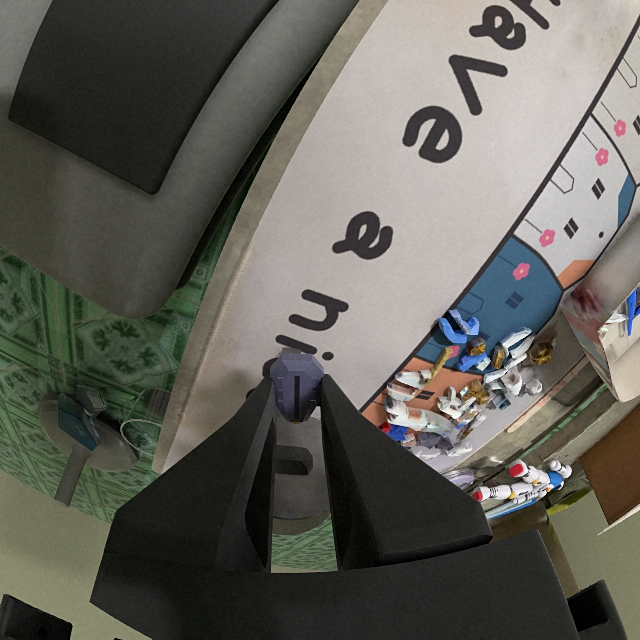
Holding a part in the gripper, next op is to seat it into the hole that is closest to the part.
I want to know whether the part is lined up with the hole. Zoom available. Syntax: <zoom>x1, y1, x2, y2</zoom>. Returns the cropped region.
<zoom>170, 340, 370, 540</zoom>
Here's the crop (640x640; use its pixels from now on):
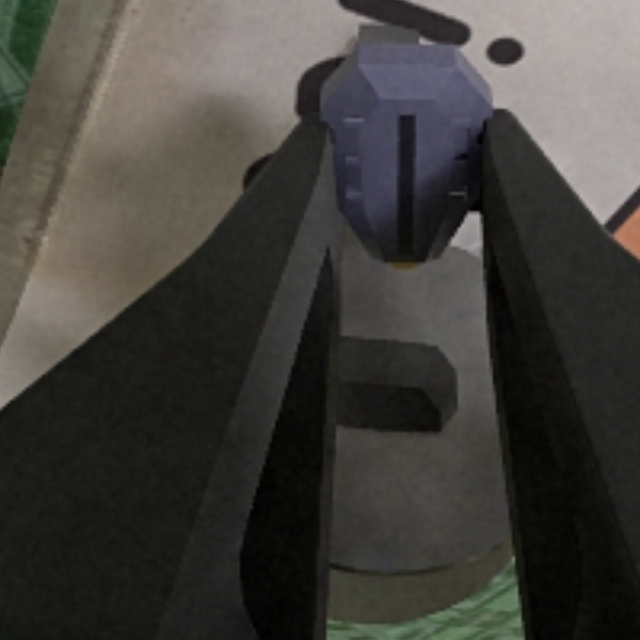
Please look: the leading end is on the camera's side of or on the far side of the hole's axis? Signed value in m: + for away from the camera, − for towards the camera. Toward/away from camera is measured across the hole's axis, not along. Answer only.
-0.002
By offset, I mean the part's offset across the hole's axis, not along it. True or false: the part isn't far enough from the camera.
True
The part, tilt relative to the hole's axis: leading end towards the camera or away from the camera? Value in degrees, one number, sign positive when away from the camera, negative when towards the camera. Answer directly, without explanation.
-8
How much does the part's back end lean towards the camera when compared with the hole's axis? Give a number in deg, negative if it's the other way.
-8
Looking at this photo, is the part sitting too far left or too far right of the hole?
It's sitting too far left.
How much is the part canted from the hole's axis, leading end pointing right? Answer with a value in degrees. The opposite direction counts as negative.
10
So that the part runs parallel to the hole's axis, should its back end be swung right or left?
right
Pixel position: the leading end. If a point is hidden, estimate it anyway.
(404, 255)
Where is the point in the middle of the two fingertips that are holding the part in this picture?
(408, 152)
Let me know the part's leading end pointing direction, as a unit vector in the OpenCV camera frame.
[-0.05, 0.89, 0.45]
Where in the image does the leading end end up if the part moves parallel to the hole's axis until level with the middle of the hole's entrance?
(369, 393)
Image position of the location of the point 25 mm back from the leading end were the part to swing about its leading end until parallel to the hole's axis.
(442, 111)
